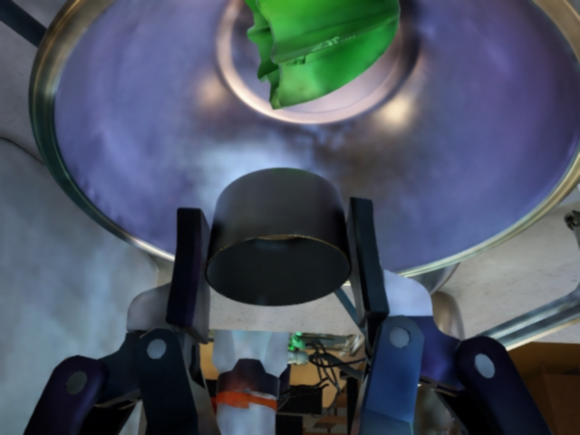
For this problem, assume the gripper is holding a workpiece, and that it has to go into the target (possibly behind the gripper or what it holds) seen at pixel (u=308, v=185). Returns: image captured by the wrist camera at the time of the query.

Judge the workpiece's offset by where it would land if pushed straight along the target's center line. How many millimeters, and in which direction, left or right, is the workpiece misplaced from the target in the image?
10.0 mm, left
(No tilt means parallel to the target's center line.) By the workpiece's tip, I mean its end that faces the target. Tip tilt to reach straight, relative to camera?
5° toward the camera.
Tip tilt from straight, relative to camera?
5° away from the camera.
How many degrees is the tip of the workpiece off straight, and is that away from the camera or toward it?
5°, away from the camera
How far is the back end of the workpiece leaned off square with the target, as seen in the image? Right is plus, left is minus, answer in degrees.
4°
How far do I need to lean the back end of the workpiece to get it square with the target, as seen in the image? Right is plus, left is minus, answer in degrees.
-4°
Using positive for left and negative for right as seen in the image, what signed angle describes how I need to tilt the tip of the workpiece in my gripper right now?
-4°
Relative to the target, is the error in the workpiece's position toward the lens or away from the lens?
Toward the lens
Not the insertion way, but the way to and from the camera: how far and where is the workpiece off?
17.1 mm too close to the camera
